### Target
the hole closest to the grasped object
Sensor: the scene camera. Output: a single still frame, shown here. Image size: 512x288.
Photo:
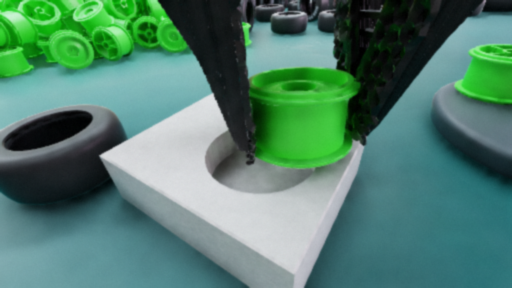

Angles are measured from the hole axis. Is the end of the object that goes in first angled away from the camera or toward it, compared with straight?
toward

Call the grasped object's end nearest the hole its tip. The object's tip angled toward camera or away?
toward

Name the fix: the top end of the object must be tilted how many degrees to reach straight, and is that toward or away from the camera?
7 degrees toward the camera

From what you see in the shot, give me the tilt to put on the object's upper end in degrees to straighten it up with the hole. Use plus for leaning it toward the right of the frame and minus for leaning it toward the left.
2°

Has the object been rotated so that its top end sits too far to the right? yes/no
no

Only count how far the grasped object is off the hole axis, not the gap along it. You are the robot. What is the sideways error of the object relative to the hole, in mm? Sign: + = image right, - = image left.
+12 mm

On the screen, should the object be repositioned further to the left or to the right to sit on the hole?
It should be repositioned further to the left.

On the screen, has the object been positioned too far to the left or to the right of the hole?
It has been positioned too far to the right.

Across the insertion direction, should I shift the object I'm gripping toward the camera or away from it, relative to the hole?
I should shift it toward the camera.
